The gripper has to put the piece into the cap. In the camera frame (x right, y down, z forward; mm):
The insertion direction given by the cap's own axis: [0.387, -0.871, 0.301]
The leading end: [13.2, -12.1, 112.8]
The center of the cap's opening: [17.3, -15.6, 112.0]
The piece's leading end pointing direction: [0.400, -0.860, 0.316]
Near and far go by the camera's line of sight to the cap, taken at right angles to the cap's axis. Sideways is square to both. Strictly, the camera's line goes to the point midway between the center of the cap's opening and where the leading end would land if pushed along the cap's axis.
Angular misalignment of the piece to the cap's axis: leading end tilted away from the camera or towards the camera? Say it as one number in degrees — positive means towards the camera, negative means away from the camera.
-1.0
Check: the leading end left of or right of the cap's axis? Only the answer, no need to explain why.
left
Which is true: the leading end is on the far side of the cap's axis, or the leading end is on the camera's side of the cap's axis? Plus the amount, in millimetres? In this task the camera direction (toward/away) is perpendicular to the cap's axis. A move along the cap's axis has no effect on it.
far side, 2 mm
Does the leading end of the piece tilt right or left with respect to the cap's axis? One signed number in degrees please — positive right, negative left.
0.9
